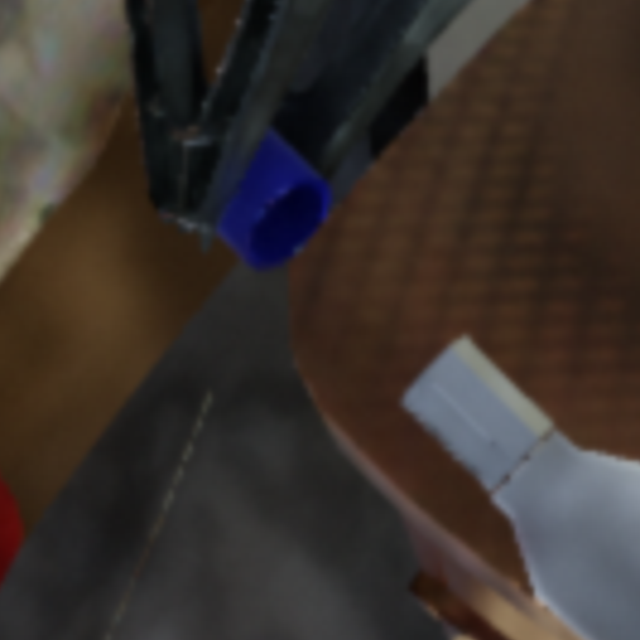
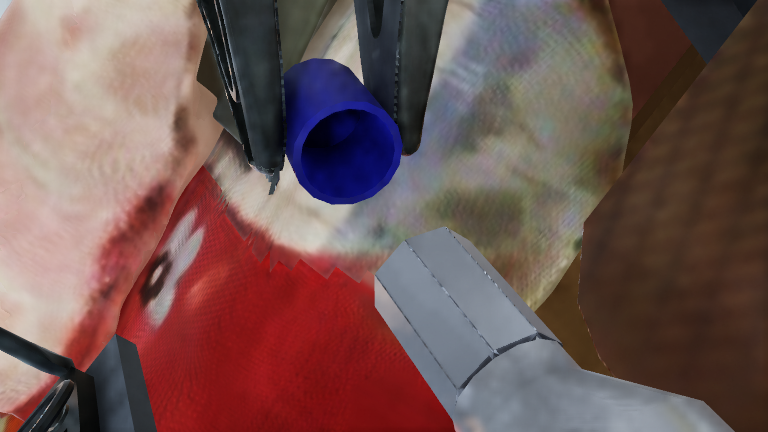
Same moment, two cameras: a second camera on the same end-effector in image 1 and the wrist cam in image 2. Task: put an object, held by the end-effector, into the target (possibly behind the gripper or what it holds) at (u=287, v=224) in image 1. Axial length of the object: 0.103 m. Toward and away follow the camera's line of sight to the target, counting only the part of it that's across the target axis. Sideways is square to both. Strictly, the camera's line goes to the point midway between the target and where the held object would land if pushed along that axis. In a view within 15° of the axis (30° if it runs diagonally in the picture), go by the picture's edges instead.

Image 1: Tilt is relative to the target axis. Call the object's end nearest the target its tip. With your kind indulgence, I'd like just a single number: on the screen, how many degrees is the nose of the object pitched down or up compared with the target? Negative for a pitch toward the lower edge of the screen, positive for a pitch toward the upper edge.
+2°

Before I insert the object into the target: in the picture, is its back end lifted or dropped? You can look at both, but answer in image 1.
Dropped

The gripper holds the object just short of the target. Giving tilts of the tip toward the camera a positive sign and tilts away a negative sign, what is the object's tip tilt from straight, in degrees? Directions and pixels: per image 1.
+13°
